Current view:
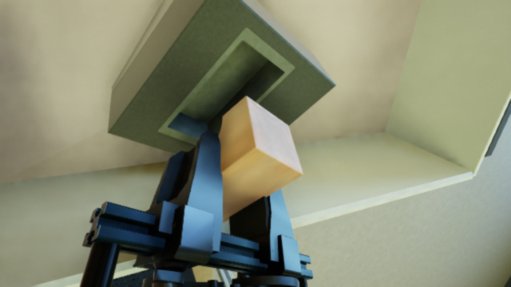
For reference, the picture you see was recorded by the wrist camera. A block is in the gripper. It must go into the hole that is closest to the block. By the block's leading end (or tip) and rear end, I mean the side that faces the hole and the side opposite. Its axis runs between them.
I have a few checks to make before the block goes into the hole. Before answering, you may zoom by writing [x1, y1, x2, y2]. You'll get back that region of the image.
[30, 0, 300, 270]
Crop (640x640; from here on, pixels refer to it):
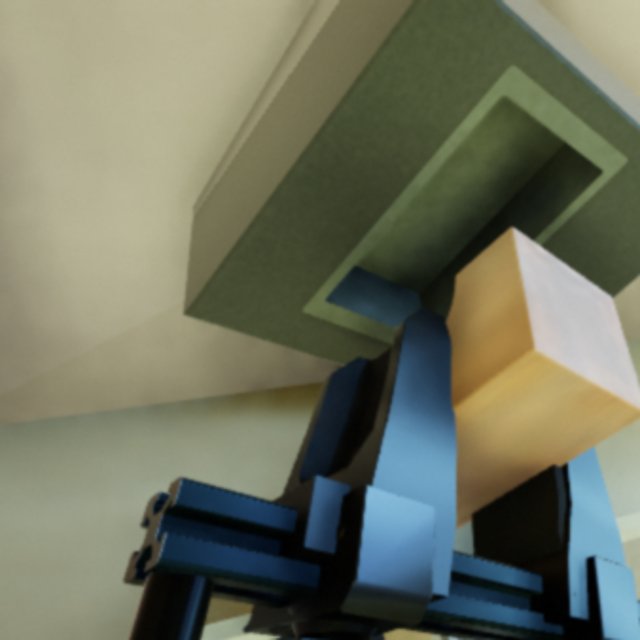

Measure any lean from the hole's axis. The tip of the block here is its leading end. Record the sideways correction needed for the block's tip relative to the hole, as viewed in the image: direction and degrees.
Left, 7°

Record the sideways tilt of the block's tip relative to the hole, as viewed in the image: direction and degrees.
Right, 7°

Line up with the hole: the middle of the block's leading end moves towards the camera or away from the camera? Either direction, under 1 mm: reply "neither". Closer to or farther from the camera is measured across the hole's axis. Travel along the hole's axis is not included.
Towards

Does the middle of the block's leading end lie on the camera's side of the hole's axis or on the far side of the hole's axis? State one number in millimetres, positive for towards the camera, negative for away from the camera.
-10
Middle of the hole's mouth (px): (461,237)
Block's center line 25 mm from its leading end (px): (470,446)
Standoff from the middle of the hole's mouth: 22 mm

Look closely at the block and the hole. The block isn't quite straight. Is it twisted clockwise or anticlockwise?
clockwise

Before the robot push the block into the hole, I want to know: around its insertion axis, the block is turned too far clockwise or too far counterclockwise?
Too far clockwise
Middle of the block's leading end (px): (461,345)
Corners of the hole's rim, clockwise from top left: (503,93), (604,171), (430,341), (323,300)
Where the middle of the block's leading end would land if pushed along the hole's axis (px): (443,276)

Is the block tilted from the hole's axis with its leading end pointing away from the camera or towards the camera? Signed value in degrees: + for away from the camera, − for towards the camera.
2

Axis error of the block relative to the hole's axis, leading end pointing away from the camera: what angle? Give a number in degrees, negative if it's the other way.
2
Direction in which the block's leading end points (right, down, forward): [-0.14, -0.75, 0.65]
